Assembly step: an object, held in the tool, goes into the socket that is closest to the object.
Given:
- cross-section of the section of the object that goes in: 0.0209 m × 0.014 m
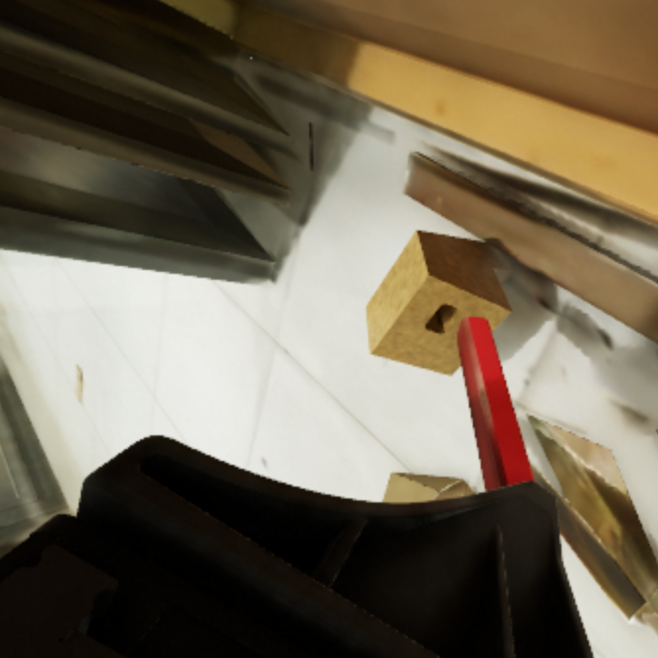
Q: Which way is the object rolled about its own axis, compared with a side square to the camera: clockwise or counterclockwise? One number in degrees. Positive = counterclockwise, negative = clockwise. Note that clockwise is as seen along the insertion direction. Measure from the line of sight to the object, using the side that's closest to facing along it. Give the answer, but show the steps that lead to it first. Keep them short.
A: Across its leading end, its midline runs from (459, 324) to (481, 326)
Square to the camera, that would run from (459, 327) to (482, 322)
So it's rolled about 24° clockwise
Answer: -24
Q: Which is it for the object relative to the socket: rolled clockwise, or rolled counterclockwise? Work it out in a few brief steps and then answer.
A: Across its leading end, its midline runs from (459, 324) to (481, 326)
Matched to the socket, that would run from (461, 320) to (480, 329)
So it's rolled about 22° counterclockwise
Answer: counterclockwise
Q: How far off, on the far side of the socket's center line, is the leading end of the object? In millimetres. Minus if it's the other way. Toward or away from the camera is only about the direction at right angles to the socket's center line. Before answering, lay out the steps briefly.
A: Leading end at (470, 325), socket at (443, 319)
Gap along the axis ≈ 16.1 mm
Pushed straight in, it lands at (464, 306)
Its miss has a component of 6.4 px closer to the camera
Scale that way ≈ 1.24 px/mm
Offset = 6.4 / 1.24 = 5.2 mm
Answer: -5.2
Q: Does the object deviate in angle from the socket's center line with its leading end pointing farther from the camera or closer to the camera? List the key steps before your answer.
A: If it were straight, the object would be seen about 46° from end-on
It's seen about 43° from end-on
Its rear end leans 46 - 43 = 3° closer to the camera, so its leading end points farther from the camera
Answer: farther
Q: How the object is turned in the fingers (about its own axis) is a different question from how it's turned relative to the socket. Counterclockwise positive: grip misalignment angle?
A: +21°
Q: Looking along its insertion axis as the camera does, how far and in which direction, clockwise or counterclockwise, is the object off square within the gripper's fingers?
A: It's 21° counterclockwise off square in the fingers.
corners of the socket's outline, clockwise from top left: (443, 302), (463, 310), (443, 335), (422, 328)
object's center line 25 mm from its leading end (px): (478, 357)
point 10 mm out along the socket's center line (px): (446, 331)
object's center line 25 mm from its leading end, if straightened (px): (482, 358)
